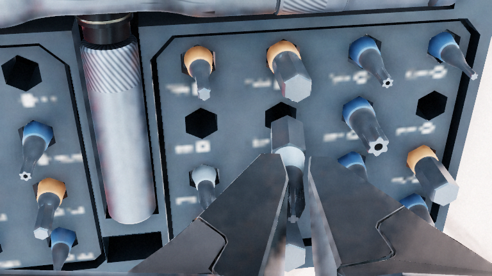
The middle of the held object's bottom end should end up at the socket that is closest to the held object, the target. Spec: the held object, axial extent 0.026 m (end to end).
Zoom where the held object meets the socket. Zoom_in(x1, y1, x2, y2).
zoom_in(190, 50, 400, 260)
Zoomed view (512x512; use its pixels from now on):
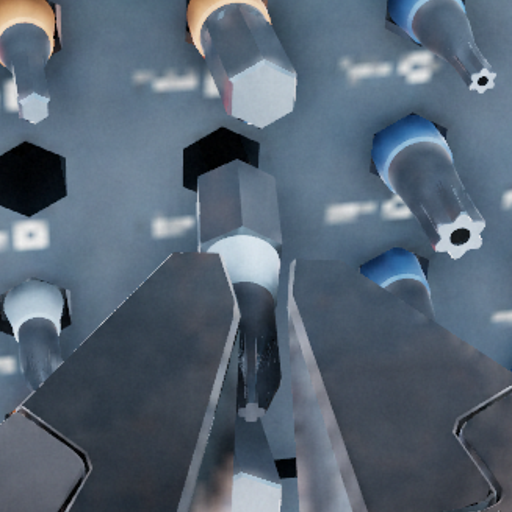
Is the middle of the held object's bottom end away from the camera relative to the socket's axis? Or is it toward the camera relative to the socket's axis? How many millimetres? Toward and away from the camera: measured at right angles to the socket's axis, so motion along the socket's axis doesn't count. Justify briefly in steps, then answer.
Leading end at (235, 189), socket at (221, 164)
Gap along the axis ≈ 11.4 mm
Pushed straight in, it lands at (209, 123)
Its miss has a component of 42.1 px toward the camera
Scale that way ≈ 9.19 px/mm
Offset = 42.1 / 9.19 = 4.6 mm
So: toward, 4.6 mm
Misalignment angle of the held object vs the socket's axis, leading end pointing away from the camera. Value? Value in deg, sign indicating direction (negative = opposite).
-2
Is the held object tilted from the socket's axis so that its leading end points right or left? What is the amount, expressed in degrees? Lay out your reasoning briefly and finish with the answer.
Leading end at (235, 189)
20 mm back along its center line: (247, 356)
If it were straight, that would be at (290, 335)
The difference has a component of 48.1 px left
At about 13.82 px/mm, that's 48.1 / 13.82 = 3.5 mm
Its back end leans asin(3.5 / 20) = 10° that way, so its leading end points right
So: right, 10 deg
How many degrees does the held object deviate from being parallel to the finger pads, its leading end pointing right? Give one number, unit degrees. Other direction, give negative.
-1
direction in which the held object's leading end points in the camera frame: [0.01, -0.62, 0.78]
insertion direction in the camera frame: [-0.14, -0.54, 0.83]
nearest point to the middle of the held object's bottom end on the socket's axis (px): (247, 232)
